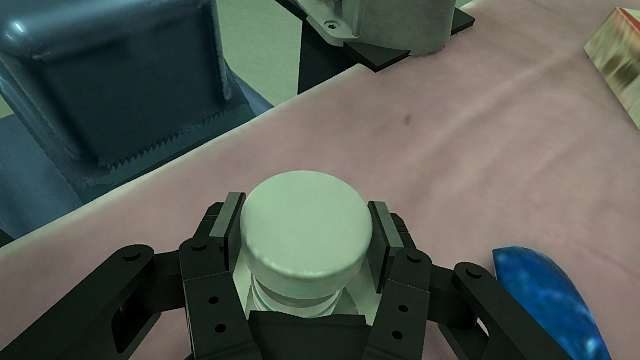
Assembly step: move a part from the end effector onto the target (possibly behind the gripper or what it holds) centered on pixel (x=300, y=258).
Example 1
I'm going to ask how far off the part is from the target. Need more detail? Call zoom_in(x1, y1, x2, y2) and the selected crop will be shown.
zoom_in(190, 150, 400, 360)
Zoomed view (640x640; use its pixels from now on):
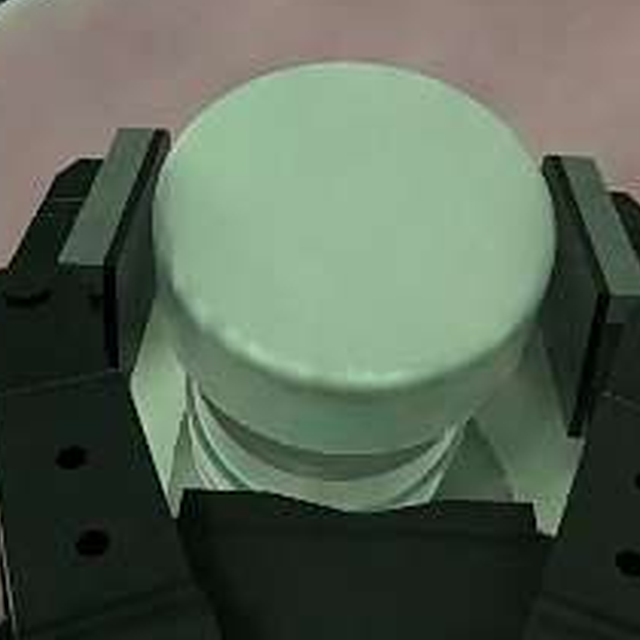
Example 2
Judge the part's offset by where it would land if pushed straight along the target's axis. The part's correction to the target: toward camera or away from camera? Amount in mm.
Toward camera, 4 mm.
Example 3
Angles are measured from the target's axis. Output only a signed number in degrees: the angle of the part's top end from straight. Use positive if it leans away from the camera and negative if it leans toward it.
8
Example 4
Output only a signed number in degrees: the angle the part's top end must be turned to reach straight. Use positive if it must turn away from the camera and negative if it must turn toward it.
-8
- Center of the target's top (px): (337, 330)
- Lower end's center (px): (348, 277)
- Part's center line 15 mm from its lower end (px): (356, 217)
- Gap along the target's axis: 10 mm
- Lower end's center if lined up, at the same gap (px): (341, 303)
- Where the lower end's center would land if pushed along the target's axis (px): (344, 305)
